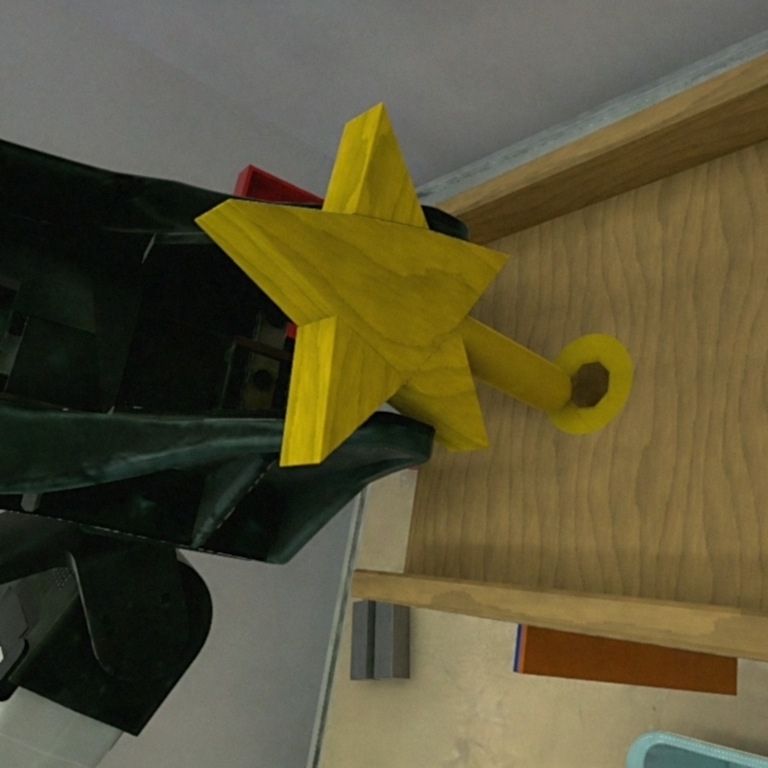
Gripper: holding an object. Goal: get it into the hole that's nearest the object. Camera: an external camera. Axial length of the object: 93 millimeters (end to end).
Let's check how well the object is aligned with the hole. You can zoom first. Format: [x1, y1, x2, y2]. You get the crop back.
[400, 270, 630, 500]
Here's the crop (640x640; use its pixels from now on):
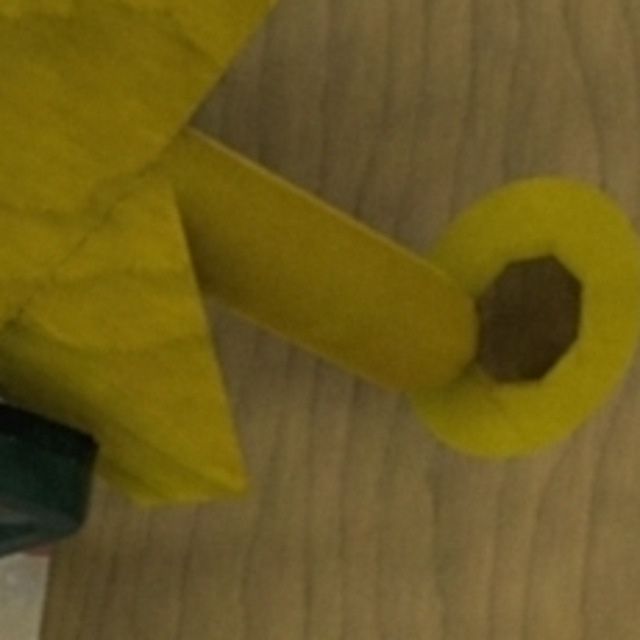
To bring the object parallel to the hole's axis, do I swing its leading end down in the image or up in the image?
up
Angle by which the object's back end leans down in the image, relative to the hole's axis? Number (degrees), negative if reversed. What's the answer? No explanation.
-2
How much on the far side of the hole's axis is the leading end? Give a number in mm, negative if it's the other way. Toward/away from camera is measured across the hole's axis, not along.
4.3
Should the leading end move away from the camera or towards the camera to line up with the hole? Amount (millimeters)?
towards, 4.3 mm
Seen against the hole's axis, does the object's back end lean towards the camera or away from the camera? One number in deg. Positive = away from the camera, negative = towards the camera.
-3
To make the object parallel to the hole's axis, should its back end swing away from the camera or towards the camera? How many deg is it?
away, 3°
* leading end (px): (438, 342)
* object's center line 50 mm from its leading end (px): (16, 118)
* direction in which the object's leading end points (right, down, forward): [0.72, 0.31, 0.62]
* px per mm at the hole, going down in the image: 12.3
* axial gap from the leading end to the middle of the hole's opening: 2.2 mm
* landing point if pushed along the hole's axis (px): (455, 349)
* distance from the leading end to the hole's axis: 6.3 mm
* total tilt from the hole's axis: 3°
